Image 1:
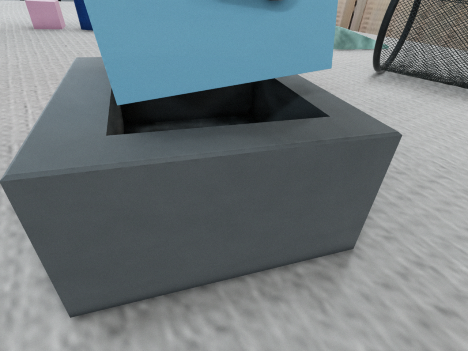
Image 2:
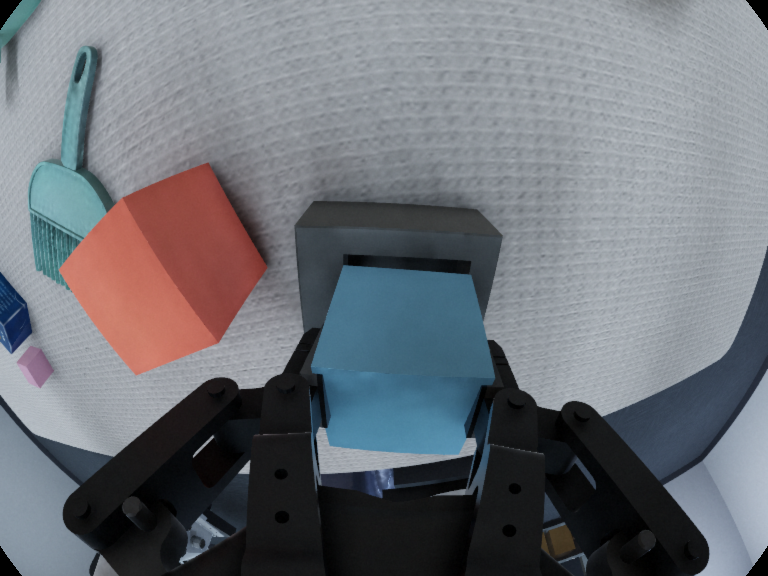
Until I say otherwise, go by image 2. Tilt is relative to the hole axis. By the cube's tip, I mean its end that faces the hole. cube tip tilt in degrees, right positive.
6

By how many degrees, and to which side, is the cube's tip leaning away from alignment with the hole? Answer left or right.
6 degrees, right

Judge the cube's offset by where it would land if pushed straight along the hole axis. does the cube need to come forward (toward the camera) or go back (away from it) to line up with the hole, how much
back, 0.8 mm

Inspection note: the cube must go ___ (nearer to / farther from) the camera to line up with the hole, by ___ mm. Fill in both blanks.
Farther from, 0.8 mm

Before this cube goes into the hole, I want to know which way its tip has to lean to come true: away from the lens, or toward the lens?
Away from the lens

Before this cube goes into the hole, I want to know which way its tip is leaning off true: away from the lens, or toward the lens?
Toward the lens
